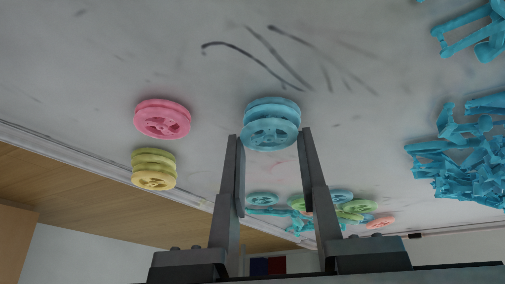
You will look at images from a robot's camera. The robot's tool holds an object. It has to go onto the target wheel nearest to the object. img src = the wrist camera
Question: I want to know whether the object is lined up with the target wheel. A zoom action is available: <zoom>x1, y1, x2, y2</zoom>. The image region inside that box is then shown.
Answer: <zoom>220, 70, 340, 190</zoom>
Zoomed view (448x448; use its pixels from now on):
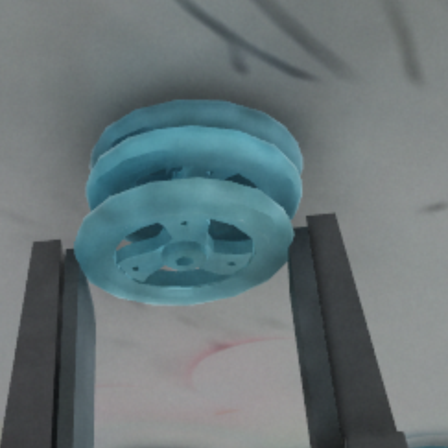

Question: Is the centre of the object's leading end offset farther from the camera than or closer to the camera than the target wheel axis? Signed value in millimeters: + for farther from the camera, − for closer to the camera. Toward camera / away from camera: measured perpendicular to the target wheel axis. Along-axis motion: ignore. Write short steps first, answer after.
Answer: Leading end at [182, 230], target wheel at [193, 209]
Gap along the axis ≈ 3.1 mm
Pushed straight on, it lands at [182, 211]
Its miss has a component of 2.3 px farther from the camera
Scale that way ≈ 3.55 px/mm
Offset = 2.3 / 3.55 = 0.6 mm
Final answer: 0.6

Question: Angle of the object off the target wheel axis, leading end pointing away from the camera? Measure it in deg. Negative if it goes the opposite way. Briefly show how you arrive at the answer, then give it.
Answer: Leading end at [182, 230]
10 mm back along its center line: [187, 293]
If it were straight, that would be at [182, 294]
The difference has a component of 0.8 px closer to the camera
At about 3.24 px/mm, that's 0.8 / 3.24 = 0.2 mm
Its back end leans asin(0.2 / 10) = 1° that way, so its leading end points farther from the camera
Final answer: 1

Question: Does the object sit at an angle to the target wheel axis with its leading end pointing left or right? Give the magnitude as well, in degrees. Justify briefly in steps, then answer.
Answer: Leading end at [182, 230]
10 mm back along its center line: [187, 293]
If it were straight, that would be at [182, 294]
The difference has a component of 5.0 px right
At about 7.3 px/mm, that's 5.0 / 7.3 = 0.7 mm
Its back end leans asin(0.7 / 10) = 4° that way, so its leading end points left
Final answer: Left, 4 degrees

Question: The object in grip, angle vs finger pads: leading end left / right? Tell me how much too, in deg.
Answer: 0 degrees

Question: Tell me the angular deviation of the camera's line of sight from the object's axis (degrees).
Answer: 59 degrees

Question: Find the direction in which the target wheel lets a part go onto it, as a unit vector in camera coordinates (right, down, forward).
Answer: [0.03, -0.89, 0.46]

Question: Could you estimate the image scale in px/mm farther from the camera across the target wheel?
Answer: 3.6

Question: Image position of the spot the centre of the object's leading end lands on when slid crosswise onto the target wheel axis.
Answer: [193, 228]
